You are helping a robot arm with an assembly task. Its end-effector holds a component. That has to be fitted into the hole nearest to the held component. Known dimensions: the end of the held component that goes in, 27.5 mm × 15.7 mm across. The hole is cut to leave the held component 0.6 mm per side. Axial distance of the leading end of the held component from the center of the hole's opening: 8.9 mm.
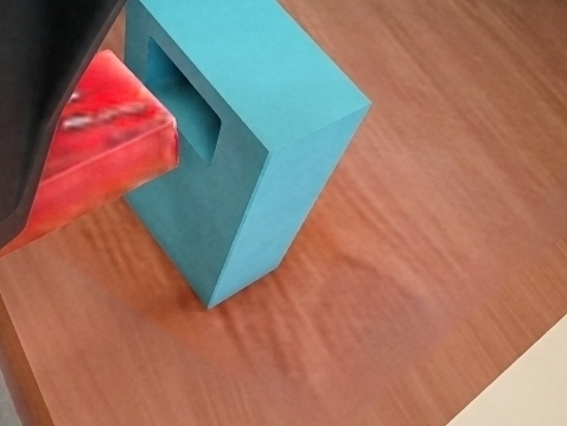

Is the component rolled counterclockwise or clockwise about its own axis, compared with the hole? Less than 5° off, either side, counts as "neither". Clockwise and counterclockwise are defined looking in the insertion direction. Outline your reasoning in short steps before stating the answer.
Across its leading end, its midline runs from [113, 73] to [180, 143]
Matched to the hole, that would run from [113, 67] to [179, 149]
So it's rolled about 8° counterclockwise
Answer: counterclockwise

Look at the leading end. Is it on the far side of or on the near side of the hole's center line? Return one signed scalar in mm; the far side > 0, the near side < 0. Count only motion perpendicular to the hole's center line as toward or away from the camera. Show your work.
Leading end at [145, 107], hole at [180, 103]
Gap along the axis ≈ 8.9 mm
Pushed straight in, it lands at [177, 94]
Its miss has a component of 0.1 px to the near side
Scale that way ≈ 1.97 px/mm
Offset = 0.1 / 1.97 = 0.1 mm
Answer: -0.1

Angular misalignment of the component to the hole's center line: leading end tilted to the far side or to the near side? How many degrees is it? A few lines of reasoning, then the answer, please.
Leading end at [145, 107]
20 mm back along its center line: [67, 142]
If it were straight, that would be at [67, 138]
The difference has a component of 1.6 px to the far side
At about 1.35 px/mm, that's 1.6 / 1.35 = 1.2 mm
Its tail end leans asin(1.2 / 20) = 3° that way, so its leading end points to the near side
Answer: near side, 3°

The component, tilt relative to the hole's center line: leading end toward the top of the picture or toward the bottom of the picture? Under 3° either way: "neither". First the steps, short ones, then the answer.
Leading end at [145, 107]
20 mm back along its center line: [67, 142]
If it were straight, that would be at [67, 138]
The difference has a component of 4.1 px toward the bottom of the picture
At about 4.92 px/mm, that's 4.1 / 4.92 = 0.8 mm
Its tail end leans asin(0.8 / 20) = 2° that way, so its leading end points toward the top of the picture
Answer: neither
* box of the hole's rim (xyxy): [144, 33, 222, 168]
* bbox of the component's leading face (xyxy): [109, 45, 180, 167]
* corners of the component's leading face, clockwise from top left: [109, 45], [179, 117], [180, 167], [117, 99]
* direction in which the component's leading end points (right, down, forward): [0.78, -0.50, 0.37]
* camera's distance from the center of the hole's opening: 14.3 cm
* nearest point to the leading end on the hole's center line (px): [149, 115]
